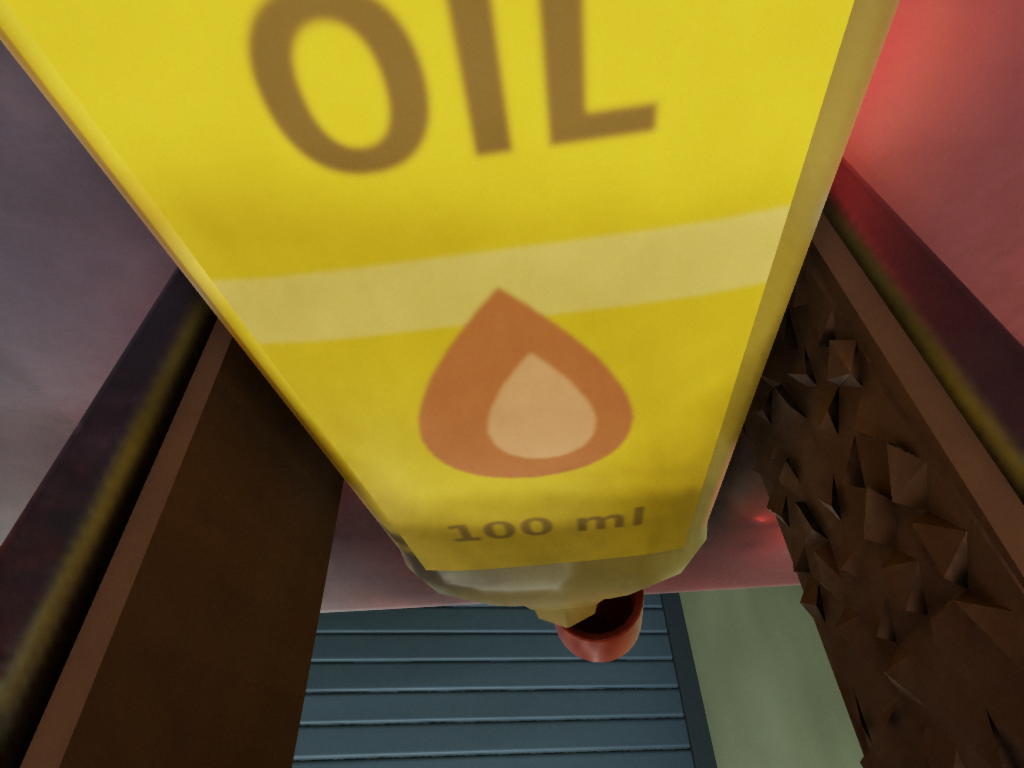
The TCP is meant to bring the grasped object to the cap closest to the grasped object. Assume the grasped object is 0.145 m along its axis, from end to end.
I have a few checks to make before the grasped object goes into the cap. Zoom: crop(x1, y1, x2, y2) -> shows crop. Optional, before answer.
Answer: crop(430, 460, 660, 690)
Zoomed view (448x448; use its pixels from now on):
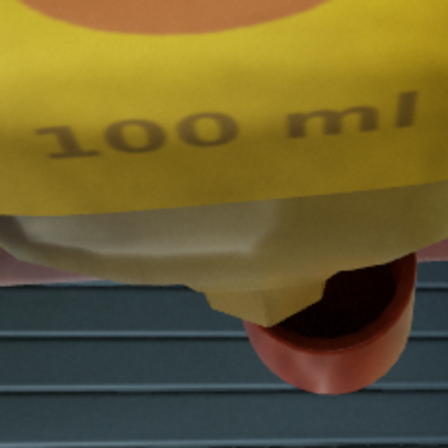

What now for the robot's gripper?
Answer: Move the grasped object 6.1 mm to the right. Then guide it straight in.

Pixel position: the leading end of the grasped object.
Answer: (260,247)

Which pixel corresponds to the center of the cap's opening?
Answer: (319,253)

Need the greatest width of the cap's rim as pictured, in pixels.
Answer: 165

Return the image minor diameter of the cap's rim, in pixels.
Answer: 157

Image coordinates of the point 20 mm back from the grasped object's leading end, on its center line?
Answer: (248,180)

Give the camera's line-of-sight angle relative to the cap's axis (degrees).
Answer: 18

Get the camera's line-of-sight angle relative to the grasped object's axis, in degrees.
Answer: 17

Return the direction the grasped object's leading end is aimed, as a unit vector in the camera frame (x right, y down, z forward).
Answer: [0.13, 0.59, 0.80]

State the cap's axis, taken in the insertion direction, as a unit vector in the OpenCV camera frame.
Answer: [0.15, 0.61, 0.78]

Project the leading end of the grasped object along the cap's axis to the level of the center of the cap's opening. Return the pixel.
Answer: (263,260)

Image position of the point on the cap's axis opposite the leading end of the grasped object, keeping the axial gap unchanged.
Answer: (318,241)

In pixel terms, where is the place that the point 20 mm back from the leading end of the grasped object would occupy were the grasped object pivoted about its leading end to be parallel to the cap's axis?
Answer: (243,175)
